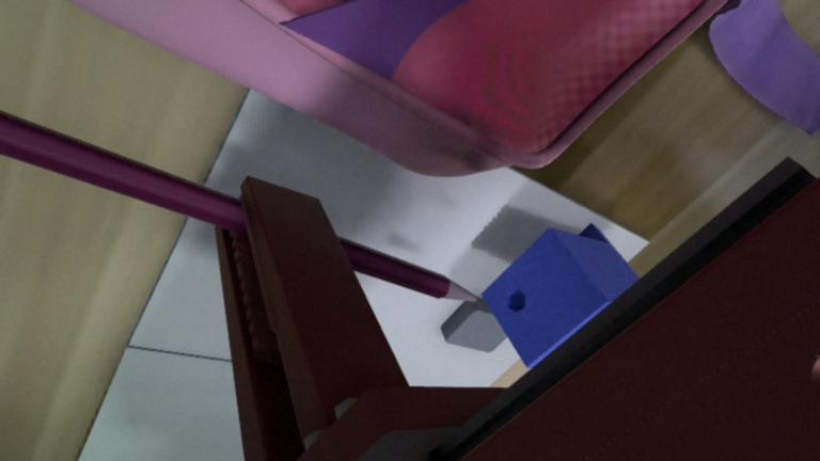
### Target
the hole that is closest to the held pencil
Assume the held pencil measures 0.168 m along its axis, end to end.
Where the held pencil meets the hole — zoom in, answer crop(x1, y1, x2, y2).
crop(420, 260, 540, 380)
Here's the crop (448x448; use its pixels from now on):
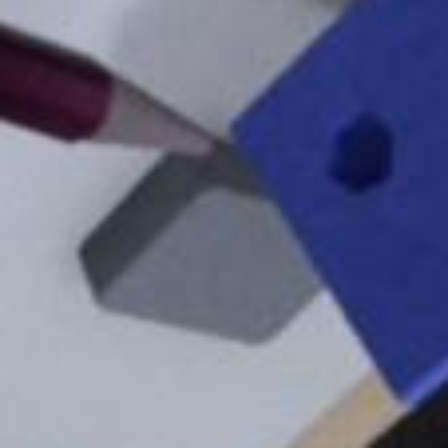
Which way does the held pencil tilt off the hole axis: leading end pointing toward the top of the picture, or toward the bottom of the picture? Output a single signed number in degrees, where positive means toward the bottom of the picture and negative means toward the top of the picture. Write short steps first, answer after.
Leading end at [233, 153]
20 mm back along its center line: [91, 103]
If it were straight, that would be at [101, 145]
The difference has a component of 41.7 px toward the top of the picture
At about 10.98 px/mm, that's 41.7 / 10.98 = 3.8 mm
Its rear end leans asin(3.8 / 20) = 11° that way, so its leading end points toward the bottom of the picture
Answer: 11
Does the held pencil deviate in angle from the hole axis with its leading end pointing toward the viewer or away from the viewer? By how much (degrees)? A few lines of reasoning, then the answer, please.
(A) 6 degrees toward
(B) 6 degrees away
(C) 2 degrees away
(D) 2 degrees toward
If it were straight, the held pencil would be seen about 37° from end-on
It's seen about 43° from end-on
Its rear end leans 43 - 37 = 6° away from the viewer, so its leading end points toward the viewer
Answer: A
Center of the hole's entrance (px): [357, 149]
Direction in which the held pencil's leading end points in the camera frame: [0.75, 0.32, 0.58]
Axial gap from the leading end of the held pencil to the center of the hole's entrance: 22.0 mm
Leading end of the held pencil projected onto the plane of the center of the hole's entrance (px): [357, 161]
